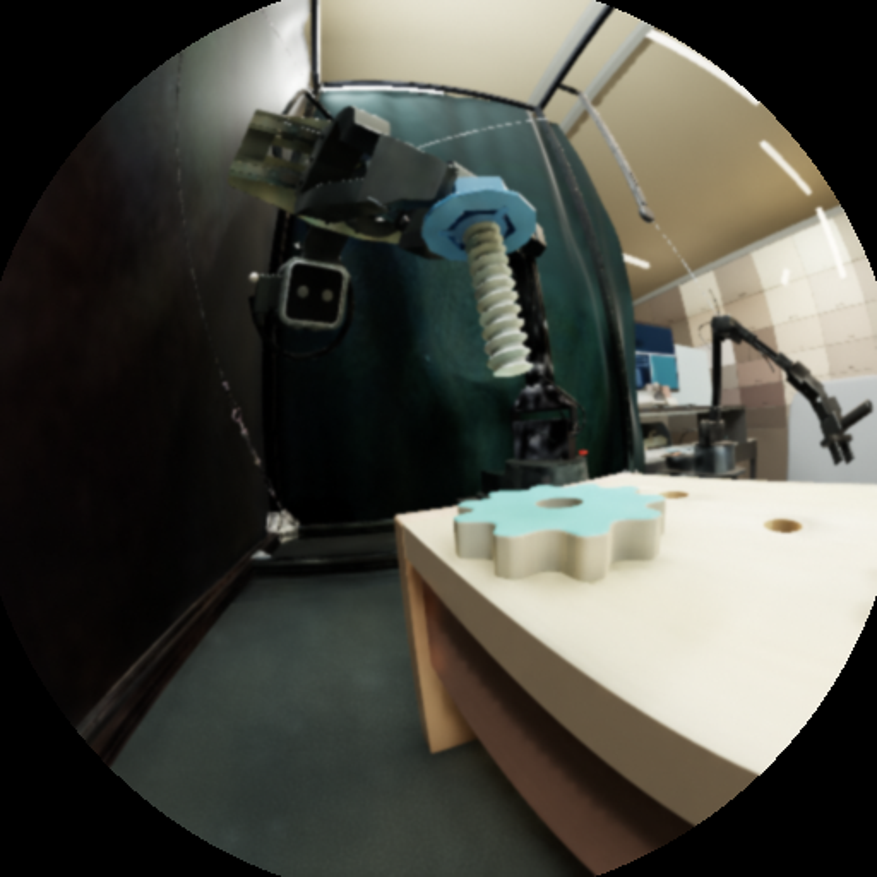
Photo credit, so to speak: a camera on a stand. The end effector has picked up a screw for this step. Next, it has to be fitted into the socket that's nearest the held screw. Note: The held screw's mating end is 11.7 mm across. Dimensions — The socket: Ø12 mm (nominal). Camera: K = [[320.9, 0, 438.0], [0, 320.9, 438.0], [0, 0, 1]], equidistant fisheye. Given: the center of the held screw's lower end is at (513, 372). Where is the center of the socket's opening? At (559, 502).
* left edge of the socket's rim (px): (535, 503)
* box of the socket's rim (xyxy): [535, 497, 583, 508]
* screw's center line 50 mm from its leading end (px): (479, 220)
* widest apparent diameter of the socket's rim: 48 px
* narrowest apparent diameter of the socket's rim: 11 px
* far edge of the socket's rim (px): (557, 497)
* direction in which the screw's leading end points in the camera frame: [0.13, 0.99, -0.05]
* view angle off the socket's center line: 77°
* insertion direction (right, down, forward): [0.08, 1.00, 0.00]
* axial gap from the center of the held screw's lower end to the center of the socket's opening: 3.29 cm
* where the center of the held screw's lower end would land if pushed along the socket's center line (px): (523, 502)
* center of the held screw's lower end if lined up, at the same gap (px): (549, 367)
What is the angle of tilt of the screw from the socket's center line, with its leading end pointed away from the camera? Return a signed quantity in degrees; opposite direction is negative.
-2
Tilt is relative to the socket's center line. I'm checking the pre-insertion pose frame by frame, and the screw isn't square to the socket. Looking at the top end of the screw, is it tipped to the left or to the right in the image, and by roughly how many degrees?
To the left, about 4°
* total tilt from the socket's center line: 4°
